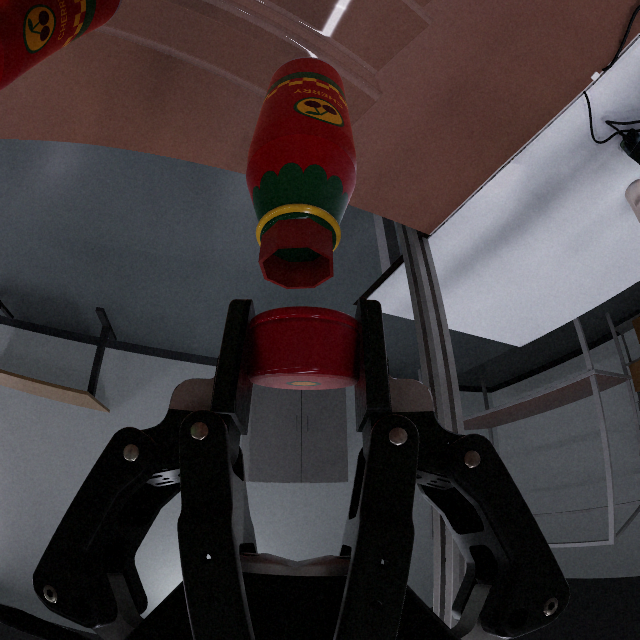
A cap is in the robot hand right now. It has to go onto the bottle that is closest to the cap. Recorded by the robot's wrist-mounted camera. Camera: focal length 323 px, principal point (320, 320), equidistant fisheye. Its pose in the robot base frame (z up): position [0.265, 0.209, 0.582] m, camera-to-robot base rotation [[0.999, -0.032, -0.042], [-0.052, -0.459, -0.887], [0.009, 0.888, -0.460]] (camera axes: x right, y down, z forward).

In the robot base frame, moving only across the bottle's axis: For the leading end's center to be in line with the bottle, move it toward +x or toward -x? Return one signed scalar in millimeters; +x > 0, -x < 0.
-4.2

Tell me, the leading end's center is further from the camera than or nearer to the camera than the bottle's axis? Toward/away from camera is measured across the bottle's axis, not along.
Nearer

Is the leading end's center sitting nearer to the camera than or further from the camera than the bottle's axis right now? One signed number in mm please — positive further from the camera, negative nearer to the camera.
-8.4

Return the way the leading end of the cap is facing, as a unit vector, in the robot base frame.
[0.02, 0.14, -0.99]

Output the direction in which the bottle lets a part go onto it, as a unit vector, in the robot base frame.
[0.00, 0.00, -1.00]

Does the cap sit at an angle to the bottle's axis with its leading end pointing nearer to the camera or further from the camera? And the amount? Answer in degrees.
7.9° nearer

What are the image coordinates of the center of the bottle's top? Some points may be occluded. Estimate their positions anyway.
(296, 268)

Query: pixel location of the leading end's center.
(304, 325)

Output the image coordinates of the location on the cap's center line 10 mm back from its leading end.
(304, 355)

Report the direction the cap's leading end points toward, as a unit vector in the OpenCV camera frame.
[0.00, -0.94, 0.33]

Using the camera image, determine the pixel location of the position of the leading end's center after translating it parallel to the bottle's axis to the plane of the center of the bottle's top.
(305, 255)
